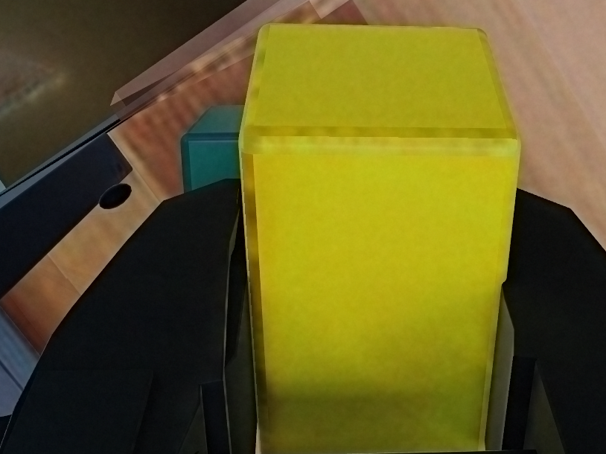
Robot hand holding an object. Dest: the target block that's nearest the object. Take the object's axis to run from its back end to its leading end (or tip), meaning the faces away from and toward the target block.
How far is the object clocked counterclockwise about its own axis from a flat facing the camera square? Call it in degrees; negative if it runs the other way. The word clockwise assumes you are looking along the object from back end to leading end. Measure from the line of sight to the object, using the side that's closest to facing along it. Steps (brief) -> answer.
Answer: Across its leading end, its midline runs from (269, 225) to (471, 224)
Square to the camera, that would run from (269, 228) to (471, 221)
So it's rolled about 2° clockwise
Final answer: -2

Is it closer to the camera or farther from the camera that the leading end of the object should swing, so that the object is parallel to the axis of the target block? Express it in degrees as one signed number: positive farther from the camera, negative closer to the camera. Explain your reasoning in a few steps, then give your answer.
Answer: If it were straight, the object would be seen about 17° from end-on
It's seen about 34° from end-on
Its back end leans 34 - 17 = 17° farther from the camera, so its leading end points closer to the camera
Final answer: 17

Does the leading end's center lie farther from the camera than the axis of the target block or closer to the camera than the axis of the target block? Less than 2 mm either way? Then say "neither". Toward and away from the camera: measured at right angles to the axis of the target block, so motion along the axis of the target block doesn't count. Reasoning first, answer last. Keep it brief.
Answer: Leading end at (371, 225), target block at (269, 217)
Gap along the axis ≈ 28.7 mm
Pushed straight on, it lands at (369, 175)
Its miss has a component of 58.5 px closer to the camera
Scale that way ≈ 5.67 px/mm
Offset = 58.5 / 5.67 = 10.3 mm
Final answer: closer

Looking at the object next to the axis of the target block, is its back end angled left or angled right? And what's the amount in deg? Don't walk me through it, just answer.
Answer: 4 degrees right

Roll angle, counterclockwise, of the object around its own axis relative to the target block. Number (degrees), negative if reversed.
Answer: -1

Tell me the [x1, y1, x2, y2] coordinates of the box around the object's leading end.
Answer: [259, 18, 488, 386]

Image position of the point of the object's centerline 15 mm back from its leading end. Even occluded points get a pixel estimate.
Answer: (373, 292)

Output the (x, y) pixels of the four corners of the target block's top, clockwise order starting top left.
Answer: (177, 132), (354, 131), (356, 298), (187, 301)

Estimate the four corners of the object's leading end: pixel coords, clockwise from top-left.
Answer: (259, 18), (488, 22), (457, 383), (277, 386)

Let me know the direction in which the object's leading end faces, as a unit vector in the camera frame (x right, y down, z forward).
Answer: [-0.07, -0.52, 0.85]

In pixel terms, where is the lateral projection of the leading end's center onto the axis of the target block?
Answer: (249, 276)

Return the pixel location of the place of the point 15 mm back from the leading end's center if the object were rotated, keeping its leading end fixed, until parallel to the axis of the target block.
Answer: (372, 260)
